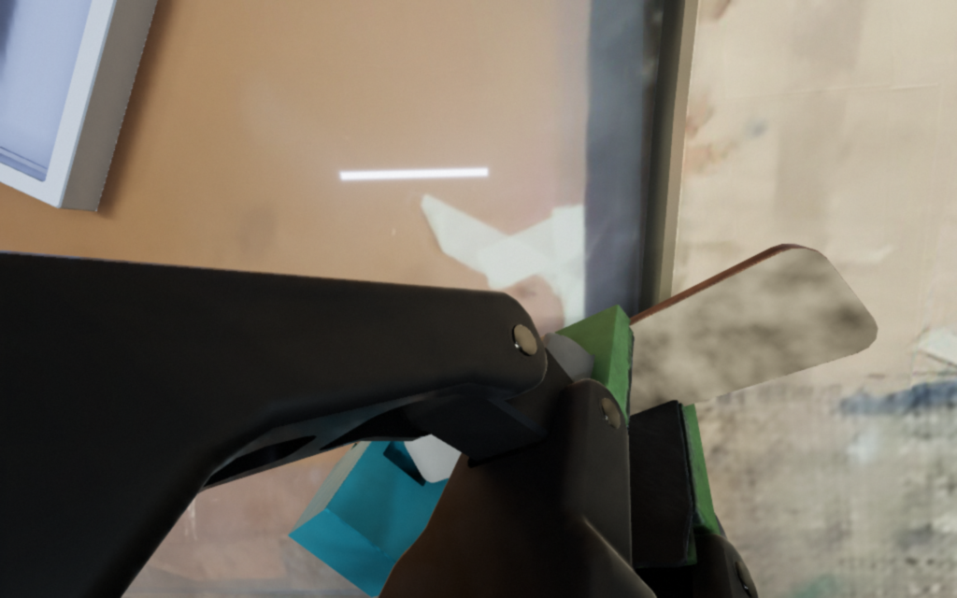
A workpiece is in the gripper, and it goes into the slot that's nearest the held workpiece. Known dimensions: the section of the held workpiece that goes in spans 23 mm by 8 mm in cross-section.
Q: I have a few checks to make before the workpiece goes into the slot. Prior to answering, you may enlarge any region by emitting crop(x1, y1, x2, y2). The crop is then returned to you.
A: crop(360, 410, 470, 520)
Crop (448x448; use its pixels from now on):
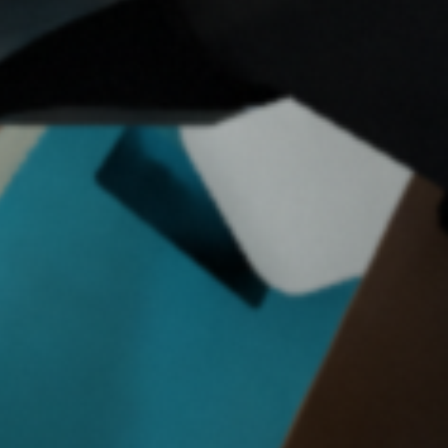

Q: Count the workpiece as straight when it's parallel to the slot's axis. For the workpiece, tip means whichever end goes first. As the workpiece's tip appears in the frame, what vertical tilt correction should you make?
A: Tip tilted down

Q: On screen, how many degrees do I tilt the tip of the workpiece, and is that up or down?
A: 7°, down

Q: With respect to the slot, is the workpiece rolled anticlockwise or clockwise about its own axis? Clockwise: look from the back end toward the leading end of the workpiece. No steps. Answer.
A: Clockwise

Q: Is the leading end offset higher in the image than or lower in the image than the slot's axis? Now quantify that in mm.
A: 0.5 mm lower

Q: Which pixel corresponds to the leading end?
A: (240, 186)

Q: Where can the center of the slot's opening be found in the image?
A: (195, 211)

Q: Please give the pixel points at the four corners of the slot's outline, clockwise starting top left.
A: (134, 112), (292, 240), (258, 312), (91, 179)

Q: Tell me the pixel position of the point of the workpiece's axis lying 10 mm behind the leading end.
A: (295, 164)

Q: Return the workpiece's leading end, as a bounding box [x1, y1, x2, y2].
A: [168, 84, 311, 294]

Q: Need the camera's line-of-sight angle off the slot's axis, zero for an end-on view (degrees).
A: 32

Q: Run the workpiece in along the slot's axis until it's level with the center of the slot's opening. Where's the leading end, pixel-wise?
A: (197, 215)

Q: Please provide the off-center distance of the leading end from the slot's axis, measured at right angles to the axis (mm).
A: 0.5
